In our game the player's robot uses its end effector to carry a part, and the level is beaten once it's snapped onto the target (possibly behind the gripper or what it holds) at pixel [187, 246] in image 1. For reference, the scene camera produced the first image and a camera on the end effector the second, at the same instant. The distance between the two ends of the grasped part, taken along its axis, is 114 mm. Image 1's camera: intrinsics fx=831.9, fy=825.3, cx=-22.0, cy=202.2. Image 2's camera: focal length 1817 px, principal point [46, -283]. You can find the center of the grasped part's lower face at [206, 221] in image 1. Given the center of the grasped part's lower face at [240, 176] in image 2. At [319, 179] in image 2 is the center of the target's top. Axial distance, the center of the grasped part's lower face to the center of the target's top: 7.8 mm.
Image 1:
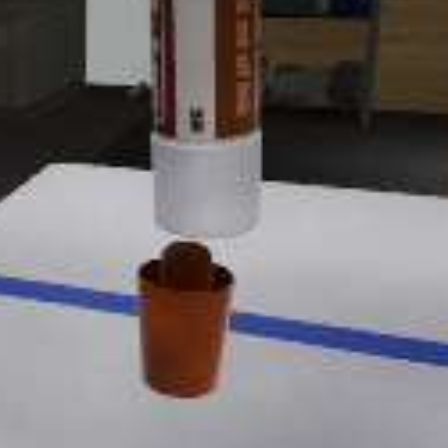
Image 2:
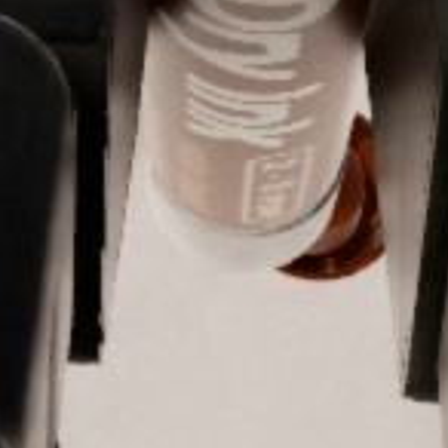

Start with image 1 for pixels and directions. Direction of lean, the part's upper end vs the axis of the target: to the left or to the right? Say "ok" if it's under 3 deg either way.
Left
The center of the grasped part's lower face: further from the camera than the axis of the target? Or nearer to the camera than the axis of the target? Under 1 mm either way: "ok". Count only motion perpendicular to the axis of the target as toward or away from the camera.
Nearer
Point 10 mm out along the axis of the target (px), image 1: [190, 196]
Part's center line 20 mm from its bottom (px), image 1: [205, 110]
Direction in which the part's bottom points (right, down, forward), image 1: [0.10, 0.95, 0.31]
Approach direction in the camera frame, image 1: [0.02, 0.95, 0.31]
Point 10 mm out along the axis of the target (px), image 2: [325, 162]
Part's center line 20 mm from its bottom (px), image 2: [245, 120]
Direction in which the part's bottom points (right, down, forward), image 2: [0.07, 0.46, 0.88]
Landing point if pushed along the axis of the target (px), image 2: [238, 189]
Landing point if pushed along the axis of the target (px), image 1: [203, 262]
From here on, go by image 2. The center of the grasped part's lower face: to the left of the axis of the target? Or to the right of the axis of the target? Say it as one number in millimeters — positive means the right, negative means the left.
-7.9
